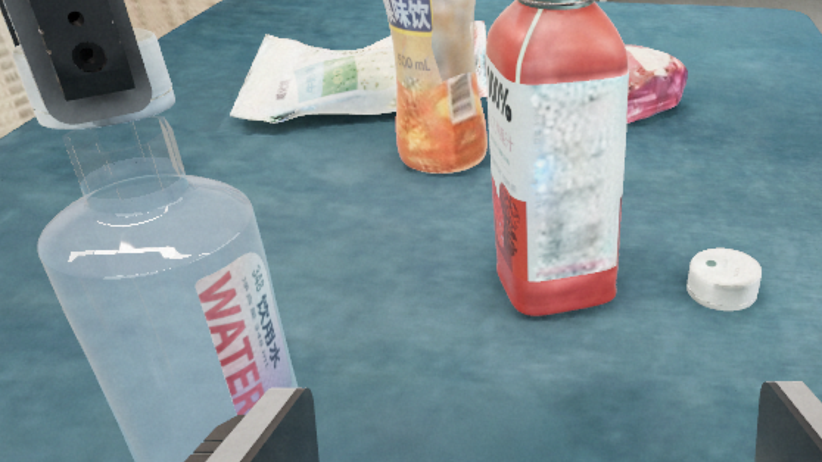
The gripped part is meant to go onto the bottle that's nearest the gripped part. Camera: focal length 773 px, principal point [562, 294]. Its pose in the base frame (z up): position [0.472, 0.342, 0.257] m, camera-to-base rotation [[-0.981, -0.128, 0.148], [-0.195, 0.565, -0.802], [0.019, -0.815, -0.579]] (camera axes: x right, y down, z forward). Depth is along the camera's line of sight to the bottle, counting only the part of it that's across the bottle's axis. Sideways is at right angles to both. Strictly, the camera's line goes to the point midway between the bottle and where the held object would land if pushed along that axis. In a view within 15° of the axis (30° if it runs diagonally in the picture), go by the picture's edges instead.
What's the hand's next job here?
Tilt the gripped part's top 7 degrees to the near side, pivoting on its leading end. Then slide it straight on.
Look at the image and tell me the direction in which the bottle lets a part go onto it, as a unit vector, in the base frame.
[0.00, 0.00, -1.00]
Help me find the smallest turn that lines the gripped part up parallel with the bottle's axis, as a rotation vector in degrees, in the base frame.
[-5, -4, 0]
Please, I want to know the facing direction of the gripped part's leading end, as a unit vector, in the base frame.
[-0.08, 0.09, -0.99]
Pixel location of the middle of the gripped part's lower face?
[109, 110]
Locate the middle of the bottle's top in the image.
[117, 132]
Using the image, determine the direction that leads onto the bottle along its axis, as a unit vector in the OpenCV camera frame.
[-0.02, 0.82, 0.58]
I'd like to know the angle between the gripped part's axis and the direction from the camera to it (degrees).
77
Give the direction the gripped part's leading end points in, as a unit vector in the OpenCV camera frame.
[0.04, 0.87, 0.49]
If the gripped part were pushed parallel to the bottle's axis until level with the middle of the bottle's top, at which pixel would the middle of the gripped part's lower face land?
[116, 132]
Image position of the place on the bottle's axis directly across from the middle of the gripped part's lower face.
[110, 110]
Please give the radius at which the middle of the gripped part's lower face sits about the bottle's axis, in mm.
0
